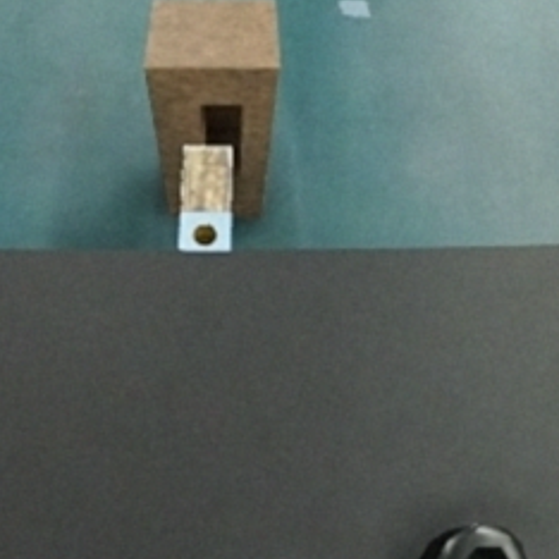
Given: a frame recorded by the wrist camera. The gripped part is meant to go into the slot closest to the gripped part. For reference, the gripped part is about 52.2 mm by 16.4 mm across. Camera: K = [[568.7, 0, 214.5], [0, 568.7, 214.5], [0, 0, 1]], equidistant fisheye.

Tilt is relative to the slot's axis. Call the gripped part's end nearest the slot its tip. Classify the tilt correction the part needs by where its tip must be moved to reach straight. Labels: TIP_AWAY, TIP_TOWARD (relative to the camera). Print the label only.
TIP_AWAY
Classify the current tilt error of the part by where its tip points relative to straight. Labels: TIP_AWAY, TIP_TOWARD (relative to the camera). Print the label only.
TIP_TOWARD
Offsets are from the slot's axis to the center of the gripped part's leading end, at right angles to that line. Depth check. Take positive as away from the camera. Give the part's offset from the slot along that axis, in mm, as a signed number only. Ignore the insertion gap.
-8.4
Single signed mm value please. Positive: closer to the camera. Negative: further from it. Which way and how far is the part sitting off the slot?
8.4
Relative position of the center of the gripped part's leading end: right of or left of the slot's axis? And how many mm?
Left, 5.3 mm
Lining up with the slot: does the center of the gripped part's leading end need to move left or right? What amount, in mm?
Right, 5.3 mm
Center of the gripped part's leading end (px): (208,182)
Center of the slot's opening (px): (222,143)
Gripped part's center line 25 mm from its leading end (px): (206,240)
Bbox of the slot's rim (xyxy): [199, 104, 244, 176]
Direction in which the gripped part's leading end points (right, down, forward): [0.02, -0.90, 0.44]
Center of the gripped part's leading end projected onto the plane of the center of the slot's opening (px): (209,131)
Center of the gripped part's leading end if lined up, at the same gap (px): (221,193)
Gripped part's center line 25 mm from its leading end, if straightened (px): (206,239)
